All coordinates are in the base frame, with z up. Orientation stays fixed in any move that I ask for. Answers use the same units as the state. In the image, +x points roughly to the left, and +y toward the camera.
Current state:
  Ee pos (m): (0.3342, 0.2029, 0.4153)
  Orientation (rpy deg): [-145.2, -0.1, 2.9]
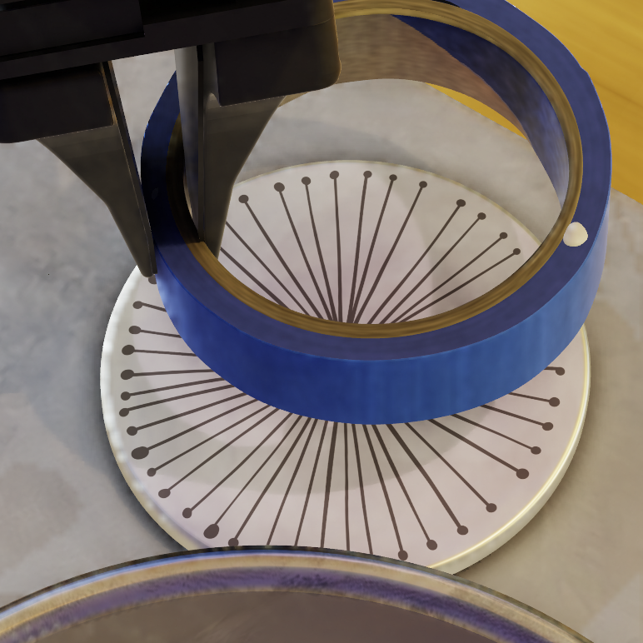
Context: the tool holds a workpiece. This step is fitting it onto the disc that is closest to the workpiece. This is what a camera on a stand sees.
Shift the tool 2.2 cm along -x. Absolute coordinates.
(0.3122, 0.2029, 0.4153)
